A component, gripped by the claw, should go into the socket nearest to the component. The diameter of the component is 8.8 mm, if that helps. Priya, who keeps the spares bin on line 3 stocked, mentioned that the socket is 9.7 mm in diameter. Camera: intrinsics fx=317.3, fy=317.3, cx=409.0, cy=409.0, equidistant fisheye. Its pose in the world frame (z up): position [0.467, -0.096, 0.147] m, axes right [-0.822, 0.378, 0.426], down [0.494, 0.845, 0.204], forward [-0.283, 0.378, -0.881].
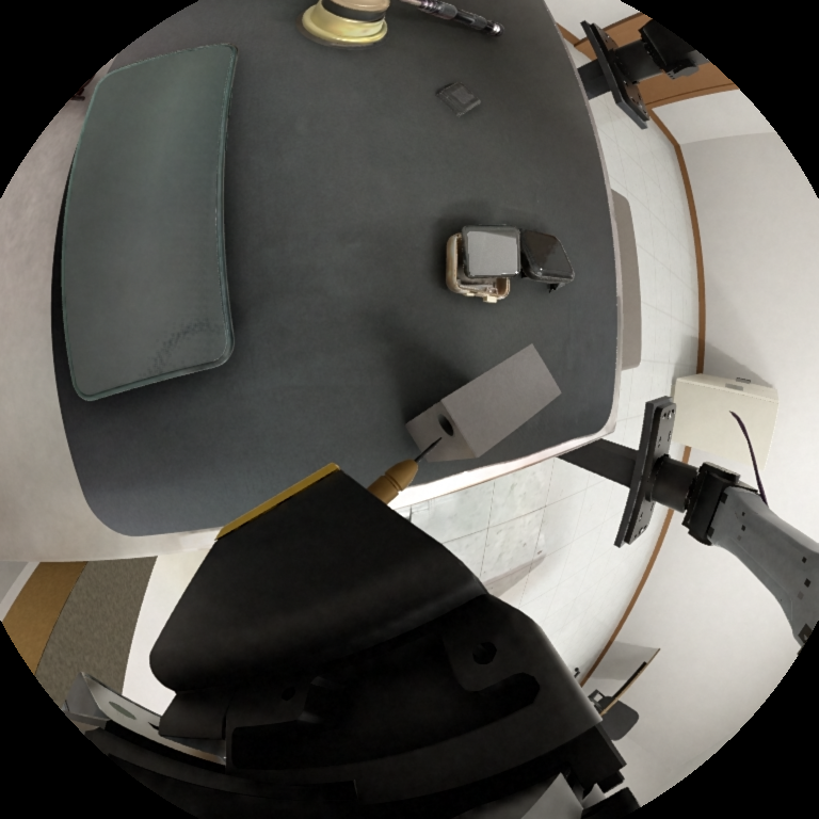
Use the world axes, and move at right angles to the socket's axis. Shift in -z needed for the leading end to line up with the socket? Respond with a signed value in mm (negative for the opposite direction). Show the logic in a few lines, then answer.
Move down in the image ≈ -3.1 mm, along [0.00, 0.86, 0.50]
Move away from the camera ≈ 2.5 mm, along [0.00, 0.50, -0.86]
z: -3.1 × 0.5 + 2.5 × -0.86 = -3.7 mm
Final answer: 3.7
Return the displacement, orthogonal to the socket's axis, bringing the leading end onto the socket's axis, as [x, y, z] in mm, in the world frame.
[0.0, -1.4, -3.8]
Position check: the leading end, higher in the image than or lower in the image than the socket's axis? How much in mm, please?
3.1 mm lower
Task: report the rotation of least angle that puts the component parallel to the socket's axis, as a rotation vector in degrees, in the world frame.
[0, 9, -5]
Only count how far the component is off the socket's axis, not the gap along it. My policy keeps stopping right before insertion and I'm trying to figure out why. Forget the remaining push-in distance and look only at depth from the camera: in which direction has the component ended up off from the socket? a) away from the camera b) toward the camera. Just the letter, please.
b
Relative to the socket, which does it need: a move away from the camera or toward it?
away
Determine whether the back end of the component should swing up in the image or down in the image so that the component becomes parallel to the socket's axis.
Up
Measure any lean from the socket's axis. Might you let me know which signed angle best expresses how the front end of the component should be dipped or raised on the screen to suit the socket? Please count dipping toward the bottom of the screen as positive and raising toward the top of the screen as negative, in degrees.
+9°
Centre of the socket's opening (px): (445, 424)
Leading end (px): (441, 437)
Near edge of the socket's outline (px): (449, 422)
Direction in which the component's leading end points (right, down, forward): [0.71, -0.59, 0.38]
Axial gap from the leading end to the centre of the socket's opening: 4.9 mm
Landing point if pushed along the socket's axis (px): (452, 430)
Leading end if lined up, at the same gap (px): (435, 431)
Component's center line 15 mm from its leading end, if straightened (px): (406, 460)
